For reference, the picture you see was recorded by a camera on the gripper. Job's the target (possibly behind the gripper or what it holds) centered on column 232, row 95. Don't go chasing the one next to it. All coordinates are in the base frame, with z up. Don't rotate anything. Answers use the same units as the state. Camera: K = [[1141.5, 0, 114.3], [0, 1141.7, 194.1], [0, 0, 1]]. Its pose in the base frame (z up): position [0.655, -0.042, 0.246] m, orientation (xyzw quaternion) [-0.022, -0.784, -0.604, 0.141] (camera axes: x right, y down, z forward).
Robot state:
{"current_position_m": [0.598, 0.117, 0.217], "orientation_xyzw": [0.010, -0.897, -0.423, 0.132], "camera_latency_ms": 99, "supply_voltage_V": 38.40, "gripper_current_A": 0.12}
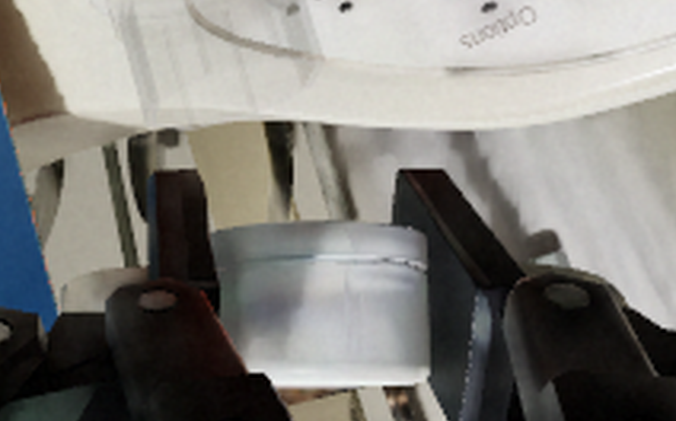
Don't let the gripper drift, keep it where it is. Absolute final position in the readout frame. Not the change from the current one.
[0.598, 0.117, 0.217]
